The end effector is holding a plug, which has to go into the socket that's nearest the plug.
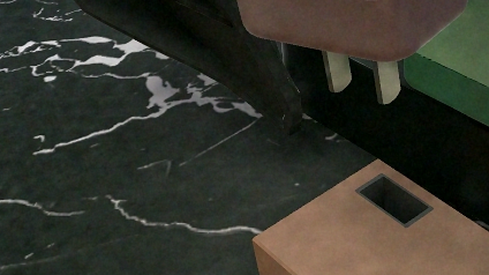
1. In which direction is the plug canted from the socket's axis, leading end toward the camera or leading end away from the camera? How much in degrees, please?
Toward, 6.0°
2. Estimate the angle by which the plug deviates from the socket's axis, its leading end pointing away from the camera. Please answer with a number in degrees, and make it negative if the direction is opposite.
-6.0
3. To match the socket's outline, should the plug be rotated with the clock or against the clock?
with
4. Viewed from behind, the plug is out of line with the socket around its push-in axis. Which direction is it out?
Counterclockwise
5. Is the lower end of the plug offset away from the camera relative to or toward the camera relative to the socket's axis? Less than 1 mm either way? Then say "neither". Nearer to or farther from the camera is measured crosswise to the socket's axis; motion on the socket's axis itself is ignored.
Toward
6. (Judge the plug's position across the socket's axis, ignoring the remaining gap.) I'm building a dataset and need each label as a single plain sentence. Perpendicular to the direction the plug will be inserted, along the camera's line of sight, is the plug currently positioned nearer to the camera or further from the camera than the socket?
It is positioned nearer to the camera.
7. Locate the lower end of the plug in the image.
x=365, y=94
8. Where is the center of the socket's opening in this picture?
x=393, y=199
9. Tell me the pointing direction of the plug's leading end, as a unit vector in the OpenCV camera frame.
[0.20, 0.78, 0.59]
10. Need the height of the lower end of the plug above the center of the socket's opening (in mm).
35.1 mm
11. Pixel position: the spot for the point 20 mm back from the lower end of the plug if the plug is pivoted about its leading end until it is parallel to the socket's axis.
x=359, y=9
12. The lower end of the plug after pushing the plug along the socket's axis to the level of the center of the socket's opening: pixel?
x=373, y=214
